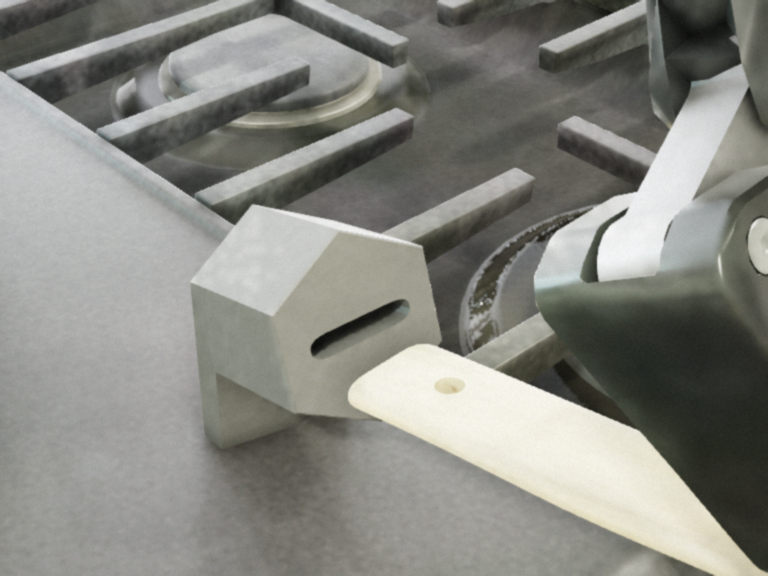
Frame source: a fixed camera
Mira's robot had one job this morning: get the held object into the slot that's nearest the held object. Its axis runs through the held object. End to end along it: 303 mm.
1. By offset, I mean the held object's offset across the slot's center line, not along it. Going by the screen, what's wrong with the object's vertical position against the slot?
It's low
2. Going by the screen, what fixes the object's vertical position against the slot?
Bring it higher
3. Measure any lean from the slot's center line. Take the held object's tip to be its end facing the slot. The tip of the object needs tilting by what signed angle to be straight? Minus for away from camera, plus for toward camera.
-14°
